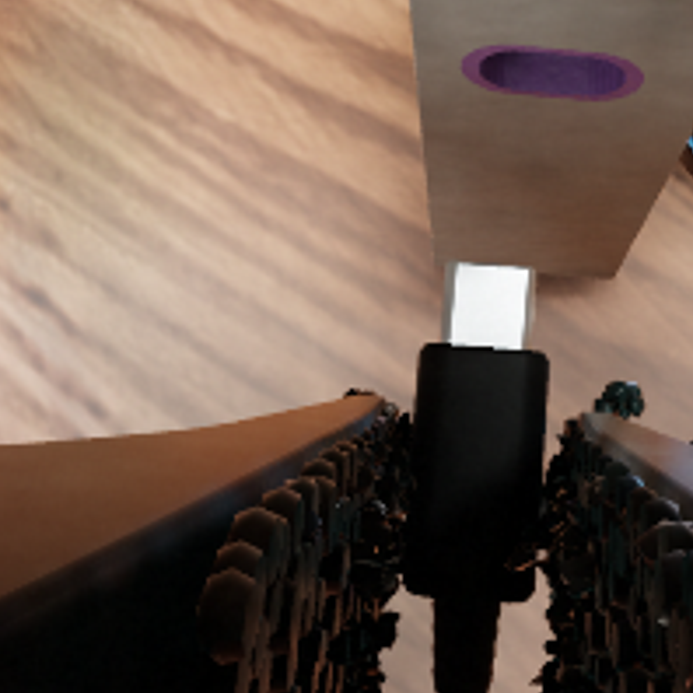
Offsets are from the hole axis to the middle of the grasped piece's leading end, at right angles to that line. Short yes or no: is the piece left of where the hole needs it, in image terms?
Yes
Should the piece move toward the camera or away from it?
toward
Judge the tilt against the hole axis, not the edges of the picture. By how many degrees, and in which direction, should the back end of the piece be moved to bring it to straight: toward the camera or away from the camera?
6°, toward the camera
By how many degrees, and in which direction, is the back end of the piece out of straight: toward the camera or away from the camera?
6°, away from the camera
